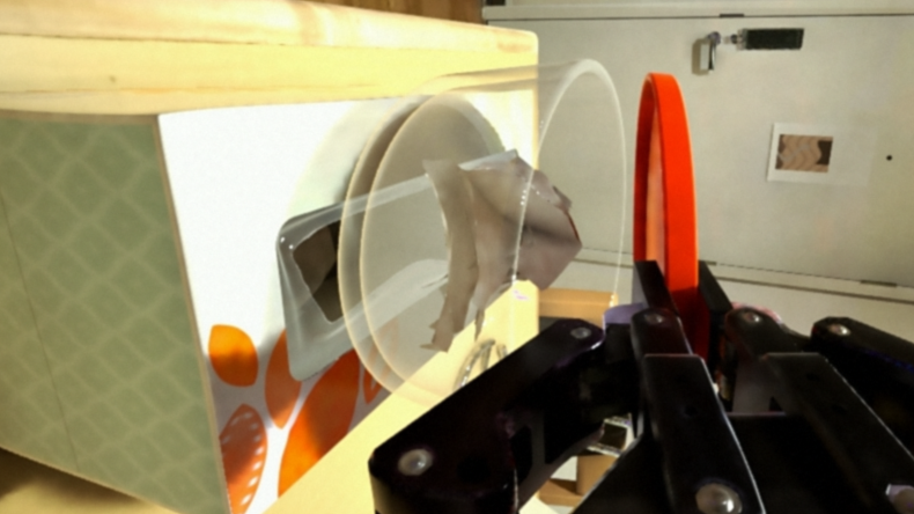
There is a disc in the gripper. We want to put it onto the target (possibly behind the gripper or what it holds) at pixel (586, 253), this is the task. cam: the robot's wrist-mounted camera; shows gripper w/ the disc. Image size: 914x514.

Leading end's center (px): (643, 262)
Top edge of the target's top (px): (609, 71)
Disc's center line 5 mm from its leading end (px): (654, 262)
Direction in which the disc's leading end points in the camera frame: [-1.00, 0.00, 0.07]
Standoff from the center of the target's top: 20.2 mm
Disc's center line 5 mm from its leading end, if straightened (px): (654, 263)
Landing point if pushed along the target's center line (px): (598, 256)
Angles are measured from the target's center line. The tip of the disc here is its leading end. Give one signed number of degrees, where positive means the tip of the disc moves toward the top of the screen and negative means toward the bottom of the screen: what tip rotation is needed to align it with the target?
7.2
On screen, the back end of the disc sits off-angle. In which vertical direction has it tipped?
Up
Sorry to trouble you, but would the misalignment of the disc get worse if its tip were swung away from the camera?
No
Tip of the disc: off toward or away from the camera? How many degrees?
Toward, 12.8°
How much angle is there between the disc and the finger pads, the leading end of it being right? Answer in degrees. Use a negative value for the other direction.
-85.9
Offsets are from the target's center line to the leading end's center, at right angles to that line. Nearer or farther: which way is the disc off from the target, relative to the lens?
Farther
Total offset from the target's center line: 22.2 mm
